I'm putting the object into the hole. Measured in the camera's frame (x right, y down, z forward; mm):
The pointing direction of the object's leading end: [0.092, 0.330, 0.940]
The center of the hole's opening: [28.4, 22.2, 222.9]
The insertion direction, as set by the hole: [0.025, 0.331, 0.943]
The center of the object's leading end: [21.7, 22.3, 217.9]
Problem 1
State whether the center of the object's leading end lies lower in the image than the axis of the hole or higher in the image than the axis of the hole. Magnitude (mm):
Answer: 1.8 mm lower
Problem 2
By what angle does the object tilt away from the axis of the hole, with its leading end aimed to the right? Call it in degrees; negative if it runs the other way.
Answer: 3.8
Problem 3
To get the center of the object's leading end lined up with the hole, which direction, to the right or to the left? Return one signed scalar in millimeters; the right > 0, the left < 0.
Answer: 6.6
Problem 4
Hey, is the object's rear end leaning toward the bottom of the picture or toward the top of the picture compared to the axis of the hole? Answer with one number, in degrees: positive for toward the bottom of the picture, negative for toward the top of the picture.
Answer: 0.0
